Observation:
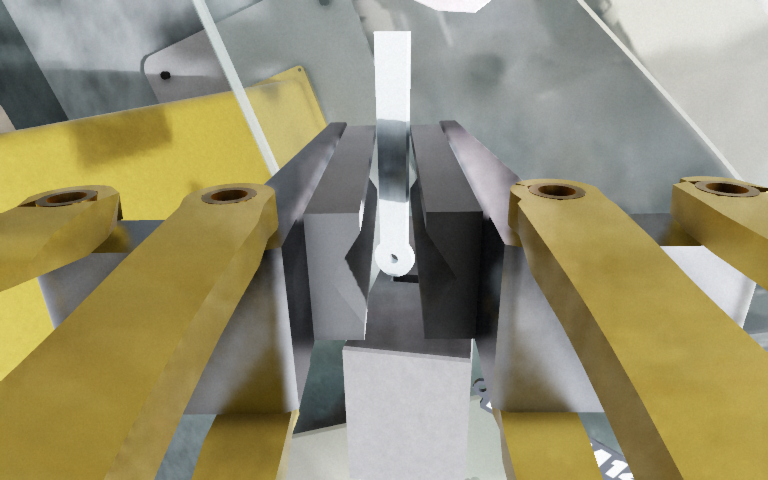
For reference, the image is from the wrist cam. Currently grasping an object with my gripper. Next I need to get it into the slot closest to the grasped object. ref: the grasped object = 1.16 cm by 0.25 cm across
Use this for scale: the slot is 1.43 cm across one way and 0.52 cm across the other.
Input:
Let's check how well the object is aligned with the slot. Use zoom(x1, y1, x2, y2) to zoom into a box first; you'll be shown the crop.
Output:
zoom(290, 100, 510, 320)
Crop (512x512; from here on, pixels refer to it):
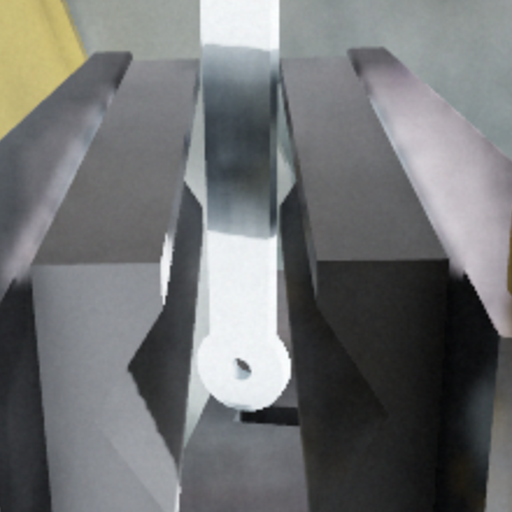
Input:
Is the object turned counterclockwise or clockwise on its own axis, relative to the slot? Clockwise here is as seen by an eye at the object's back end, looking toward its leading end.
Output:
Clockwise
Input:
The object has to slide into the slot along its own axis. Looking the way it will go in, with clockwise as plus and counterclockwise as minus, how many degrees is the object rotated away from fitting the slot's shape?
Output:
+12°
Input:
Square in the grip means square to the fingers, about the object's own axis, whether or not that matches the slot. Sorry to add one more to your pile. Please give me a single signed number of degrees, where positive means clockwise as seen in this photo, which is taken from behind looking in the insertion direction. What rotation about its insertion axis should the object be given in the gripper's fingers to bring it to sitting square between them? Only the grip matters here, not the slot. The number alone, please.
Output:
-22
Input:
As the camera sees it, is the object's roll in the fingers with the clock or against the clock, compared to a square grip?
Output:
with the clock
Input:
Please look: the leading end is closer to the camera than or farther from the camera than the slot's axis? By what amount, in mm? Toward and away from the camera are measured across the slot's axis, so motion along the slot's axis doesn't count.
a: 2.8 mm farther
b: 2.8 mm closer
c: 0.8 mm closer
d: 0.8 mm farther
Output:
a
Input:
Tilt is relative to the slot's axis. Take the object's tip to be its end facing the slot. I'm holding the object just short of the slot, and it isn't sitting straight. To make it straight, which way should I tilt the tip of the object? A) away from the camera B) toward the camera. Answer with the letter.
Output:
B
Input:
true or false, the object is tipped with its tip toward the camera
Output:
false
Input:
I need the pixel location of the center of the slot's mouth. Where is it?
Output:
(292, 416)
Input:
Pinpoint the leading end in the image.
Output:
(243, 405)
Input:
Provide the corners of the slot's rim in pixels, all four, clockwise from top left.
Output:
(240, 403), (352, 411), (348, 430), (232, 421)
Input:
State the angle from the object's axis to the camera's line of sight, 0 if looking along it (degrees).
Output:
60°
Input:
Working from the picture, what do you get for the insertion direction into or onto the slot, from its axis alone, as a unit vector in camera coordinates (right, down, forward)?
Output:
[0.02, 0.93, 0.37]
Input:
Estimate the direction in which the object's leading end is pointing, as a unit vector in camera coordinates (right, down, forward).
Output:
[0.02, 0.90, 0.44]
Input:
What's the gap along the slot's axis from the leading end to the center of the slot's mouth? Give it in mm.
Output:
0.2 mm
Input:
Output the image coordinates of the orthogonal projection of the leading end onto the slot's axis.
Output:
(292, 415)
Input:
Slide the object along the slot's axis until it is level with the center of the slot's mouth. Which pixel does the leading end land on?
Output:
(243, 406)
